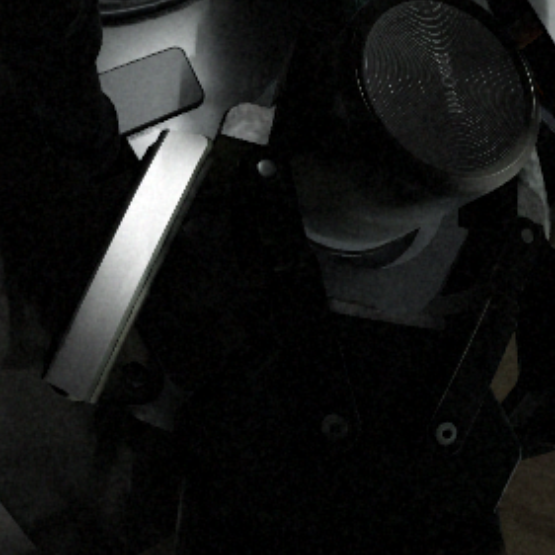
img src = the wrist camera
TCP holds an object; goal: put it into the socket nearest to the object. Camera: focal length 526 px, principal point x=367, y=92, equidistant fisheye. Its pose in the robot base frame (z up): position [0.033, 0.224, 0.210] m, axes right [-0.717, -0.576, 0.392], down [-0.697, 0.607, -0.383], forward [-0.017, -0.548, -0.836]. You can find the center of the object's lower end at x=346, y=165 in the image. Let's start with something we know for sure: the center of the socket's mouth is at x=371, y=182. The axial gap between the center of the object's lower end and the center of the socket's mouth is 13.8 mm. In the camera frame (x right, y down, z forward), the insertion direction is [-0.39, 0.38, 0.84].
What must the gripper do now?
Move the object 15.4 mm to the right. Then push it straight in.
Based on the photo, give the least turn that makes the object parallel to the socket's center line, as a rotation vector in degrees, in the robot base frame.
[-2, -1, 0]
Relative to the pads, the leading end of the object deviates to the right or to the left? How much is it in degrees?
left, 0.6°
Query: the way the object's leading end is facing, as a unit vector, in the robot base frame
[-0.02, 0.03, -1.00]
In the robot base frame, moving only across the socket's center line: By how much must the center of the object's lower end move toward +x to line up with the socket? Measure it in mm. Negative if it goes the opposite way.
-12.6
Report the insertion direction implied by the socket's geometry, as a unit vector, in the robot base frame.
[0.00, 0.00, -1.00]
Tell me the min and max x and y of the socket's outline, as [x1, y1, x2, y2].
[286, 101, 445, 269]
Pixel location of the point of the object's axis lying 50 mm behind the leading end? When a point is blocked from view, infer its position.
x=413, y=110
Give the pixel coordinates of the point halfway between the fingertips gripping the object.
x=404, y=65
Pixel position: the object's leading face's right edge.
x=426, y=175
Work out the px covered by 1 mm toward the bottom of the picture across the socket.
2.5
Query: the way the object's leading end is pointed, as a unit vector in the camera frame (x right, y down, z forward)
[-0.40, 0.41, 0.82]
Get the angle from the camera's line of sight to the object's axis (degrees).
27.8°
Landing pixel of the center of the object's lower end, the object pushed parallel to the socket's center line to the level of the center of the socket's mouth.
x=332, y=175
